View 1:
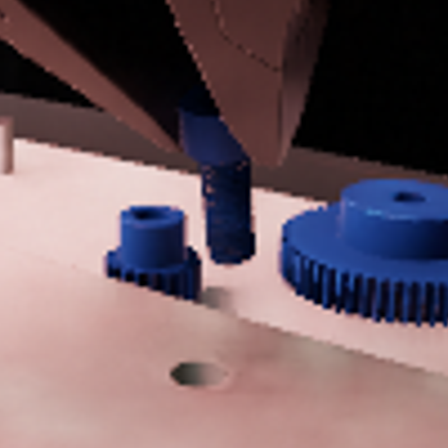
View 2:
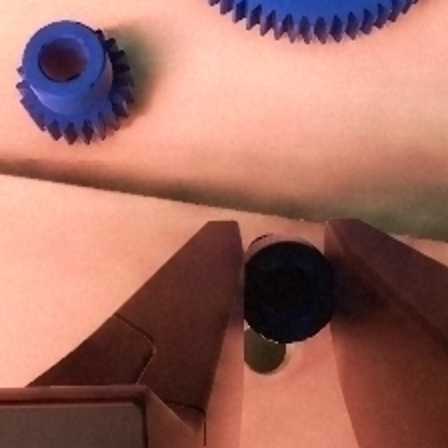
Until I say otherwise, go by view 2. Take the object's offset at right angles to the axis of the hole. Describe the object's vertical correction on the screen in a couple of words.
Move it down

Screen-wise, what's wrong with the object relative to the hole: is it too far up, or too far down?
It's too far up on the screen.

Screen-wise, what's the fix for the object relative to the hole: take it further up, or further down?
Take it further down on the screen.

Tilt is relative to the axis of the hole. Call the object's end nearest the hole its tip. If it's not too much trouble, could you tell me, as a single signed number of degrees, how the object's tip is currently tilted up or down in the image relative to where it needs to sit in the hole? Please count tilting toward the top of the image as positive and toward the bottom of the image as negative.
+15°

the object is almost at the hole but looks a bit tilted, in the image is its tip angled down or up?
its tip is angled up.
